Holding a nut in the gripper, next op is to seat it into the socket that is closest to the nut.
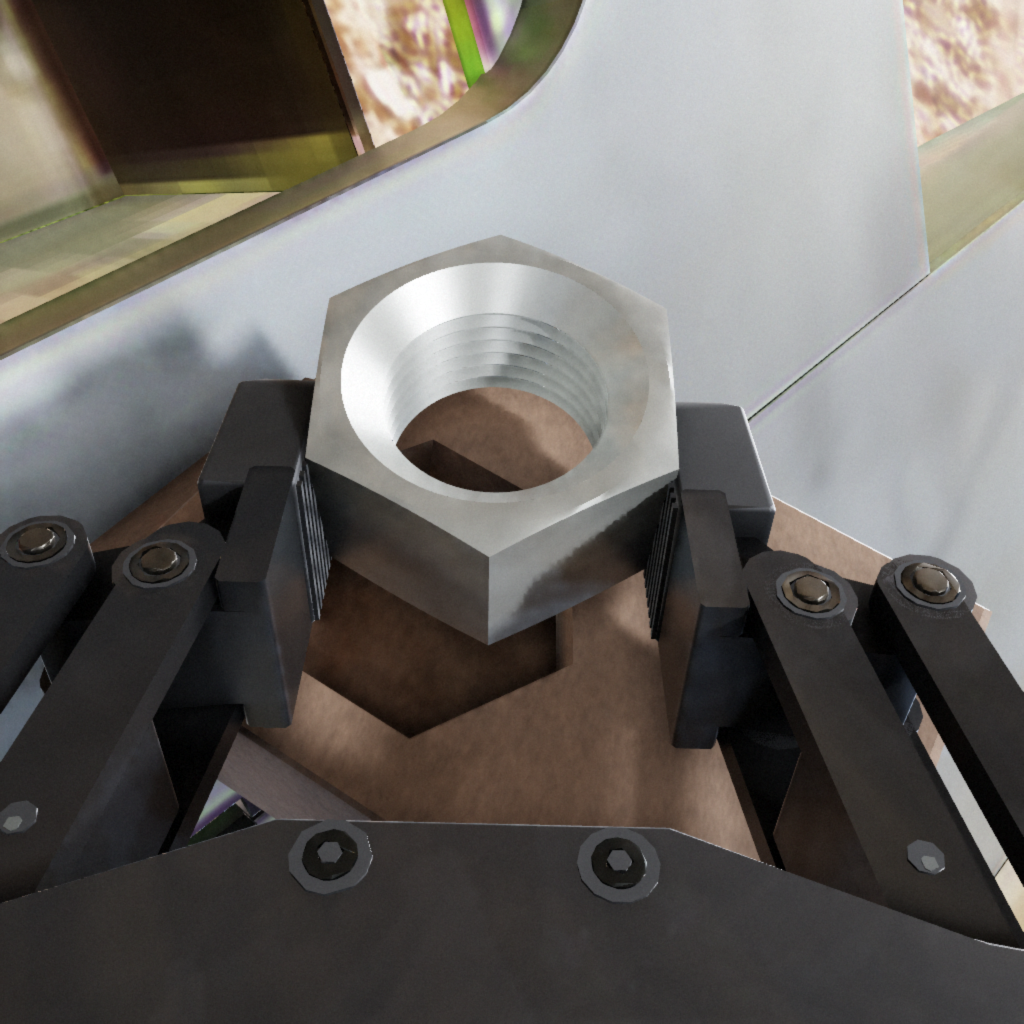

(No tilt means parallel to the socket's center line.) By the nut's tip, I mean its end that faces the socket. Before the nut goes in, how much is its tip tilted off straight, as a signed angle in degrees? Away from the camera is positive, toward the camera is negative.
+4.1°
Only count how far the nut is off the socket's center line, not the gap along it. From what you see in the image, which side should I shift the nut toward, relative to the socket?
The left
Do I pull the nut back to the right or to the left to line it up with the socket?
left
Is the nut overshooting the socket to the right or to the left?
right
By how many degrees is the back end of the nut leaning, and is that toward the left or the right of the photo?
5.4°, toward the left.
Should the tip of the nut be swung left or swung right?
It should be swung left.
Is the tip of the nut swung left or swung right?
It's swung right.
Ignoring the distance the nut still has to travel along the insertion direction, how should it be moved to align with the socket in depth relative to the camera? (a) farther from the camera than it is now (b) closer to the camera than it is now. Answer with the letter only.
b
